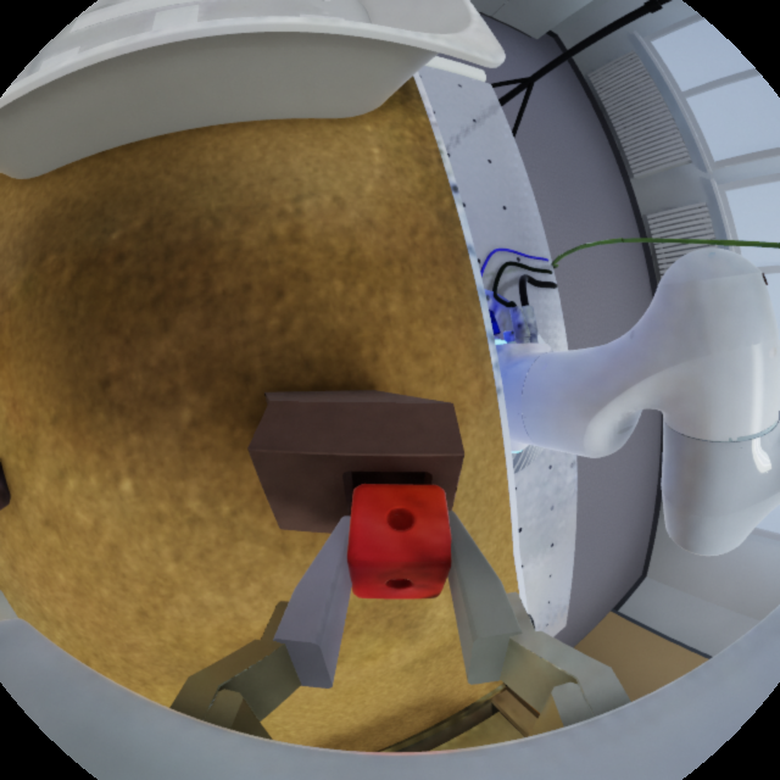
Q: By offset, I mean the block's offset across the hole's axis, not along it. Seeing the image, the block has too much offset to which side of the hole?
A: The right

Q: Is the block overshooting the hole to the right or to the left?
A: right

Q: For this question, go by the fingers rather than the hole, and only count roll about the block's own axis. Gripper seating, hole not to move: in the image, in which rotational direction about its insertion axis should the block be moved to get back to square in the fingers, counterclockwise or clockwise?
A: Counterclockwise

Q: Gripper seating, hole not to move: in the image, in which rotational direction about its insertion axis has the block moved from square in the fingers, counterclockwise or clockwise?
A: Clockwise

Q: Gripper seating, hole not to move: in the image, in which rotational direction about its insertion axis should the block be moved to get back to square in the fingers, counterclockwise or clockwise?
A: Counterclockwise
